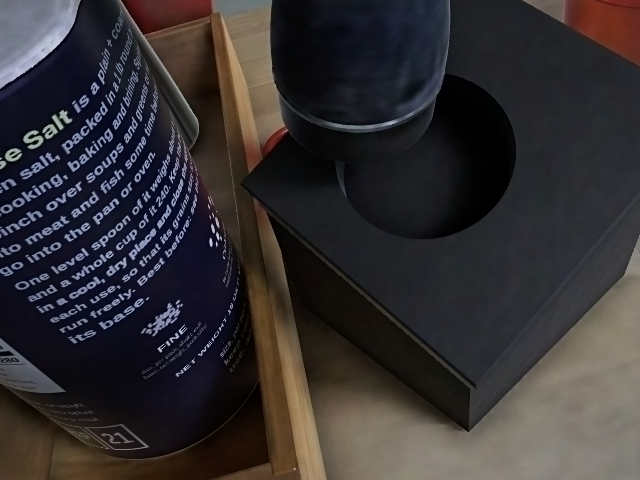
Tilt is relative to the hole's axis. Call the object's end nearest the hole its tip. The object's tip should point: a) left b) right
b
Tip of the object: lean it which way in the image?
Right
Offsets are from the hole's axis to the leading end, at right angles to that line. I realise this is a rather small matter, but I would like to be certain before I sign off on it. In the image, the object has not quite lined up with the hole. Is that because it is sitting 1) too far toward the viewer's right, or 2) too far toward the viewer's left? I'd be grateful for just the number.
2
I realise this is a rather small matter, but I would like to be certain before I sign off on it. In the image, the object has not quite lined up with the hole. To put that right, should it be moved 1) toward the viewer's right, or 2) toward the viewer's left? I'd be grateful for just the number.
1
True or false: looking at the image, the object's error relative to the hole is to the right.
False
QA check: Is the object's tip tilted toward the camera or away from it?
The tip is tilted 15.2° toward the camera.
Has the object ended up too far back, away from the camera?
Yes
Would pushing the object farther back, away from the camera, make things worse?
Yes
